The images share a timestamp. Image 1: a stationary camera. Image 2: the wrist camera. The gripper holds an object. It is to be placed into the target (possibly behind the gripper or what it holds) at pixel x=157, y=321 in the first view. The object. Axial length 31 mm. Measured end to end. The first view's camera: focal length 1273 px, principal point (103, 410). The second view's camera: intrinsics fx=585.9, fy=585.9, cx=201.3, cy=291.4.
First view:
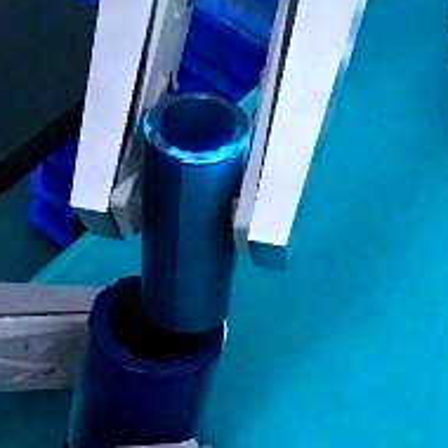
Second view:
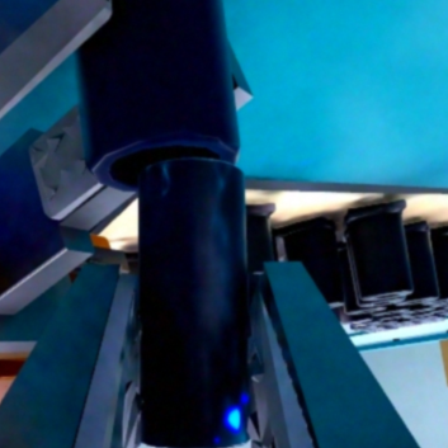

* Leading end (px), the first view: (187, 299)
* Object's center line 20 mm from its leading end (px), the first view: (193, 193)
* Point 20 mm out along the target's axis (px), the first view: (179, 216)
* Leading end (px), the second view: (191, 174)
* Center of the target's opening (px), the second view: (165, 169)
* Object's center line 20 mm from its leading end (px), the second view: (194, 344)
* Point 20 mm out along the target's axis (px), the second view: (184, 329)
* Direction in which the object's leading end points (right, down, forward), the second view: [-0.02, -0.99, 0.11]
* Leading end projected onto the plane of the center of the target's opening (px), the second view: (189, 156)
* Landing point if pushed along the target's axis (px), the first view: (184, 310)

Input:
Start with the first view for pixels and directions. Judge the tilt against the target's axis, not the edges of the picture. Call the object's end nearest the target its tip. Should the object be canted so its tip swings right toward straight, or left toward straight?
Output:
Left

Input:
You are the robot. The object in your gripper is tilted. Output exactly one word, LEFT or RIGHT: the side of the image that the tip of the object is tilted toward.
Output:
RIGHT

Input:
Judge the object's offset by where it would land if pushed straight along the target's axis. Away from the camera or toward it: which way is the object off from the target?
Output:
away

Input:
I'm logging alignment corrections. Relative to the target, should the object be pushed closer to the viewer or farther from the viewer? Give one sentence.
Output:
It should be pushed closer to the viewer.

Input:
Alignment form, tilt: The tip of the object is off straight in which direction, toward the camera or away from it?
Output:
The tip is off straight by 2° away from the camera.

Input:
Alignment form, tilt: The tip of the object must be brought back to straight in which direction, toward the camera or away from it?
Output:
The tip must be brought back 2° toward the camera.

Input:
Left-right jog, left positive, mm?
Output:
3.2 mm

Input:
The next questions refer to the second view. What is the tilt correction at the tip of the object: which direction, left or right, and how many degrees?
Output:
Left, 6°

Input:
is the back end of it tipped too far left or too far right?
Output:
left
